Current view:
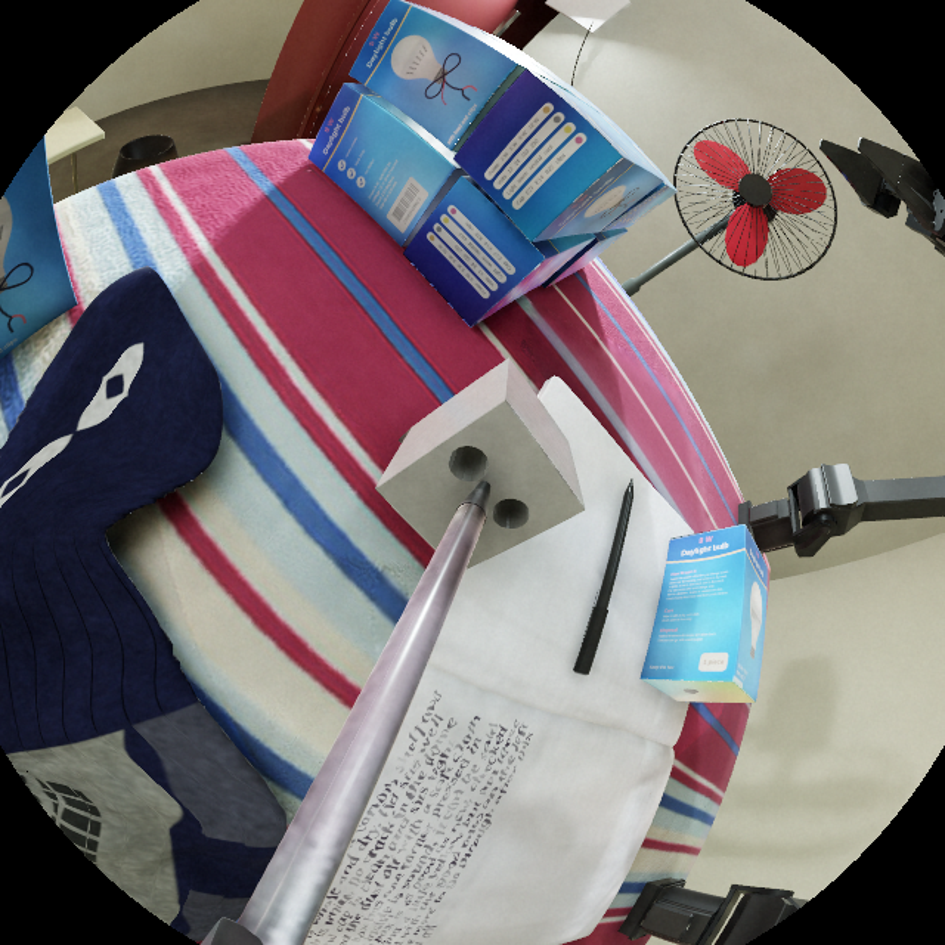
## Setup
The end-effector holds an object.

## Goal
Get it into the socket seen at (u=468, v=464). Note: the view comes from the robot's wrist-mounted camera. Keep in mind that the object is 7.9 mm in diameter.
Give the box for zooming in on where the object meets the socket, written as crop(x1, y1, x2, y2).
crop(410, 430, 560, 580)
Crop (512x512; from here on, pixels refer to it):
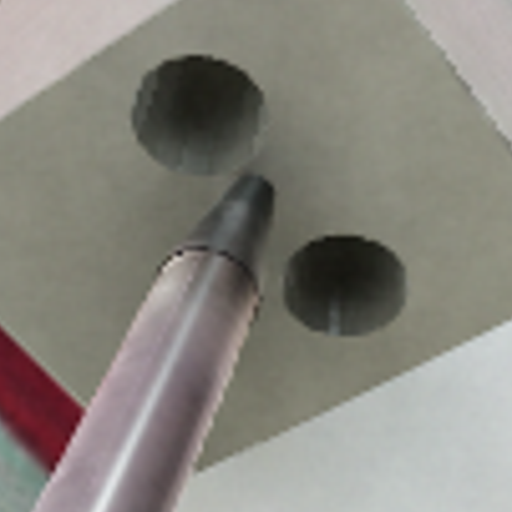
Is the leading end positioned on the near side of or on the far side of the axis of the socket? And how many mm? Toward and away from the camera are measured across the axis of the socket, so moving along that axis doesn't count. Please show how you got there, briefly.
Leading end at [254, 189], socket at [199, 117]
Gap along the axis ≈ 1.0 mm
Pushed straight in, it lands at [255, 182]
Its miss has a component of 53.1 px to the far side
Scale that way ≈ 10.17 px/mm
Offset = 53.1 / 10.17 = 5.2 mm
Answer: 5.2 mm to the far side
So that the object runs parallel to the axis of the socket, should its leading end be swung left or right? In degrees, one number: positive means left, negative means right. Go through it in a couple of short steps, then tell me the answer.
Leading end at [254, 189]
30 mm back along its center line: [158, 398]
If it were straight, that would be at [216, 434]
The difference has a component of 63.5 px left
At about 15.51 px/mm, that's 63.5 / 15.51 = 4.1 mm
Its rear end leans asin(4.1 / 30) = 8° that way, so its leading end points right
Answer: +8
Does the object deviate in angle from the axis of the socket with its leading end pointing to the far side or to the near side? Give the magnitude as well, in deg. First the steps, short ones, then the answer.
Leading end at [254, 189]
30 mm back along its center line: [158, 398]
If it were straight, that would be at [216, 434]
The difference has a component of 20.7 px to the near side
At about 11.1 px/mm, that's 20.7 / 11.1 = 1.9 mm
Its rear end leans asin(1.9 / 30) = 4° that way, so its leading end points to the far side
Answer: 4° to the far side
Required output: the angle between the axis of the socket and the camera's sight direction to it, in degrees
30
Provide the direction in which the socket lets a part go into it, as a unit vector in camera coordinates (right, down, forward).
[0.11, -0.51, 0.86]
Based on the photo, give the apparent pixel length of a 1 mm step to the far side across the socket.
10.4
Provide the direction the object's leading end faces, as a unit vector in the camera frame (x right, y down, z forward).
[0.23, -0.42, 0.88]
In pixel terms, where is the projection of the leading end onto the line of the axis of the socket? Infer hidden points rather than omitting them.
[197, 123]
